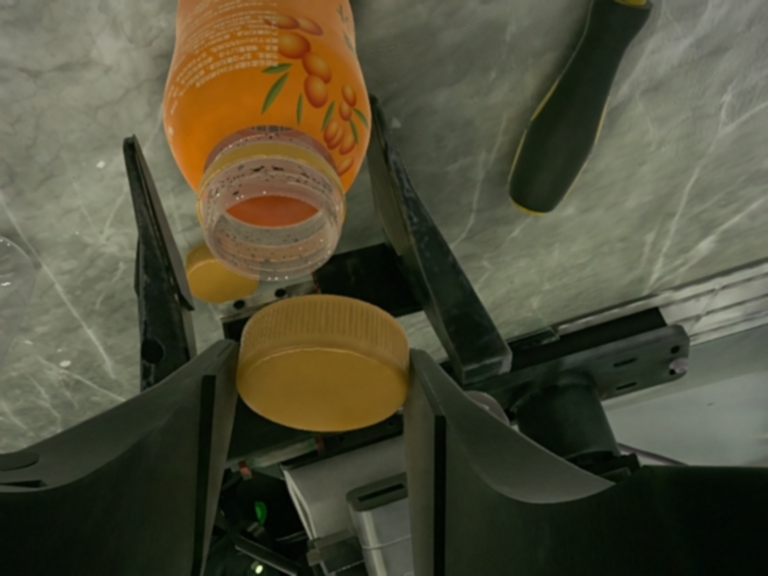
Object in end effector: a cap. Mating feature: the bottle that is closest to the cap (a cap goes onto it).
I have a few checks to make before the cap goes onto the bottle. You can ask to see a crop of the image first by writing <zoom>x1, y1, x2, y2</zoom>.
<zoom>90, 30, 480, 420</zoom>
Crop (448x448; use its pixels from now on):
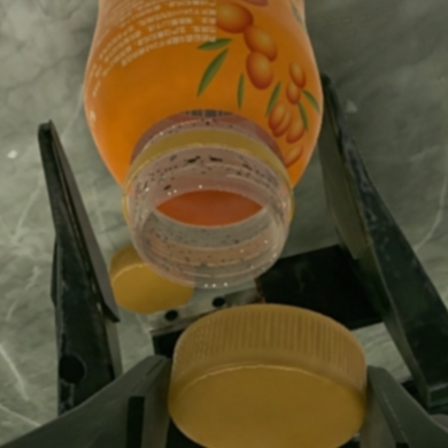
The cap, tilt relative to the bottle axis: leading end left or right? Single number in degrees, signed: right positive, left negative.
+8
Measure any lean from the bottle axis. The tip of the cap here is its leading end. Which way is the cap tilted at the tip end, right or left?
Right
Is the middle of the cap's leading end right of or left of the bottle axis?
right
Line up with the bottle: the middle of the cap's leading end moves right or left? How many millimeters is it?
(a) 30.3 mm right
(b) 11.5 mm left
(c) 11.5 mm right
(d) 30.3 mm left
b
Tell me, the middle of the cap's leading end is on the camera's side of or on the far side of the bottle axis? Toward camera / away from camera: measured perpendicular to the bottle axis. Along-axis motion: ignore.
far side
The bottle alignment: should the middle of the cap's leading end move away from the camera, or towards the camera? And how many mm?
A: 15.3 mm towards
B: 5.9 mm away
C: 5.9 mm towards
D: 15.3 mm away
C
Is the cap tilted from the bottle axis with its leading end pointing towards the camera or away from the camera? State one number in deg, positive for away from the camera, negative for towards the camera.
+1
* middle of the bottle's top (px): (211, 241)
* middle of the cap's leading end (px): (271, 364)
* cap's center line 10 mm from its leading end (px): (268, 405)
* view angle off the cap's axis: 55°
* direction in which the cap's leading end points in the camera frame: [0.00, -0.76, 0.65]
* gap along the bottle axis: 31.3 mm
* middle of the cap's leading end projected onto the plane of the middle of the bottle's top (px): (261, 255)
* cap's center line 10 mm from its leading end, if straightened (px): (275, 405)
